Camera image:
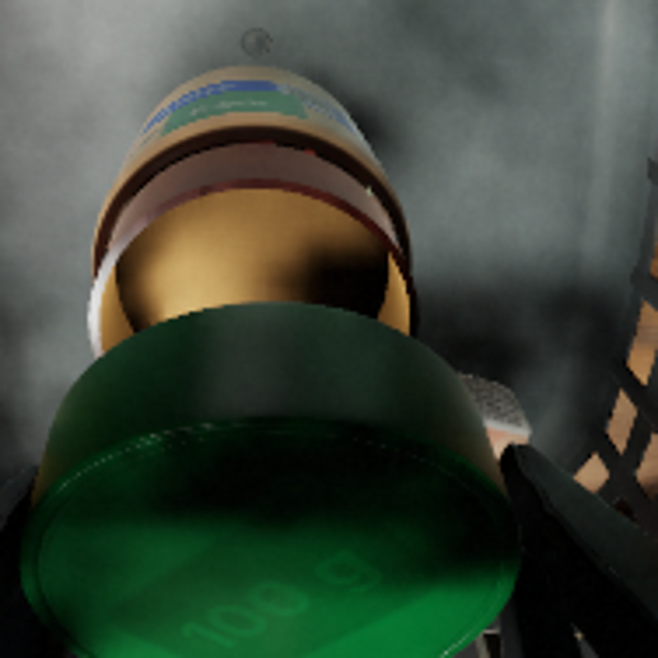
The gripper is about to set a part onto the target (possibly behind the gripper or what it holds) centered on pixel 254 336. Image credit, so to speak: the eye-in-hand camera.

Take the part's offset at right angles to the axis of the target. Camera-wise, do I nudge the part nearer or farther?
nearer
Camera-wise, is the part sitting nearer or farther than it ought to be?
farther
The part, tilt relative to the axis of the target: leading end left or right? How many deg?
1° right
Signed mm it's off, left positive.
-1.1 mm
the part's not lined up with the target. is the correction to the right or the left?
to the left
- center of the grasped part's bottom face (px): (268, 493)
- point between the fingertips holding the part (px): (269, 490)
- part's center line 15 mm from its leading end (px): (270, 573)
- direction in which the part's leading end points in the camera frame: [-0.03, -0.60, 0.80]
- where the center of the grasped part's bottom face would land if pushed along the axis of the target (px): (262, 374)
